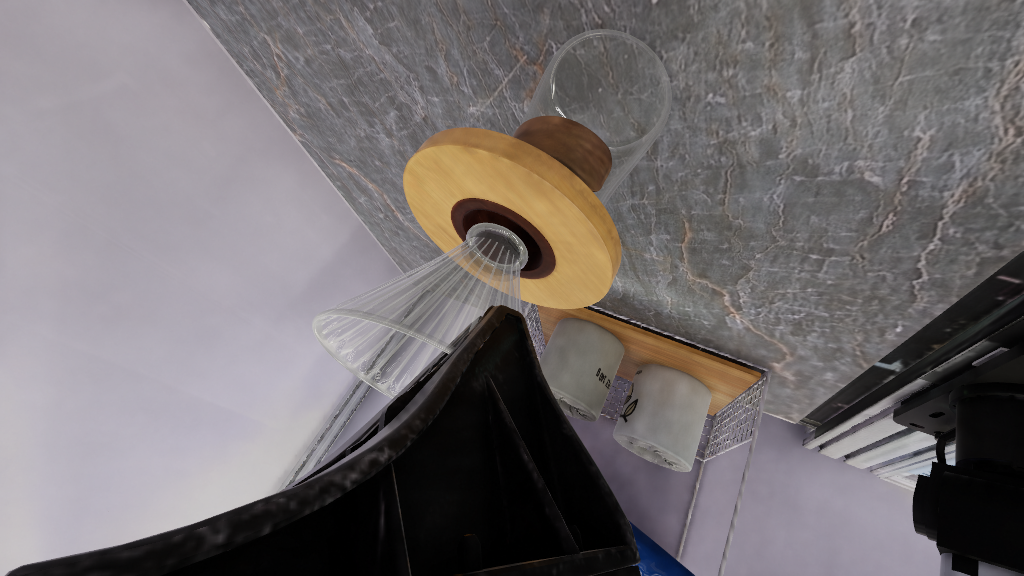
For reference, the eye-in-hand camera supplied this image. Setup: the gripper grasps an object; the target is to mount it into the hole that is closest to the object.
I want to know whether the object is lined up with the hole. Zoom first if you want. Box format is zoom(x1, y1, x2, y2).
zoom(390, 150, 640, 400)
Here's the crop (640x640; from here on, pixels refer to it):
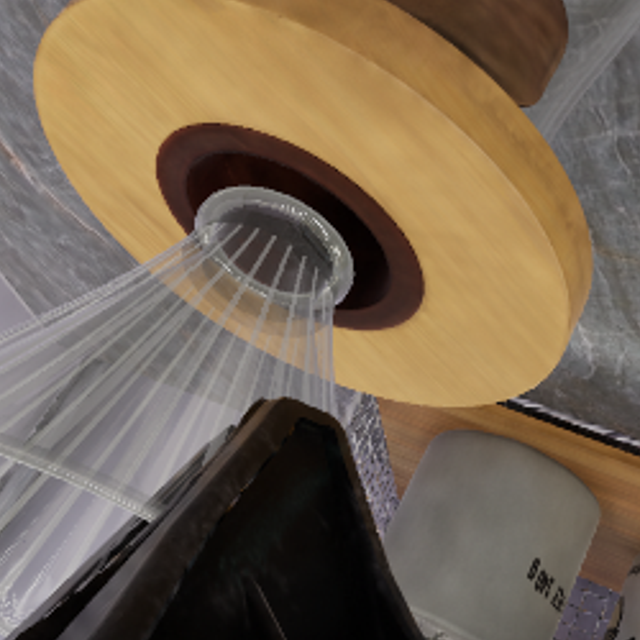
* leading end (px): (276, 247)
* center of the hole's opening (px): (285, 237)
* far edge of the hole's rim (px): (258, 278)
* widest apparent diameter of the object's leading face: 169 px
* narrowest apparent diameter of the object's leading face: 102 px
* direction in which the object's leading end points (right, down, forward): [0.36, -0.76, 0.54]
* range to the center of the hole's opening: 20.6 cm
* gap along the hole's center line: 5.1 mm
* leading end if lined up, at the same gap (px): (273, 255)
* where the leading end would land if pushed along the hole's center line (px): (288, 228)
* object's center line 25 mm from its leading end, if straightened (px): (213, 346)

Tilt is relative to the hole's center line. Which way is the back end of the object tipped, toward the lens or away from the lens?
Toward the lens

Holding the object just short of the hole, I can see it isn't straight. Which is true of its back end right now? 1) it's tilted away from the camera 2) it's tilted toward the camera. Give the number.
2

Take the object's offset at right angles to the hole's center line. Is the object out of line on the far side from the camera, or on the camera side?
On the camera side, 3.7 mm.

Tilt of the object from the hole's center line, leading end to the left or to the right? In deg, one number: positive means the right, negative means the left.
-3

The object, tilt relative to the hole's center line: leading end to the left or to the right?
left
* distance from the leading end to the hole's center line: 3.7 mm
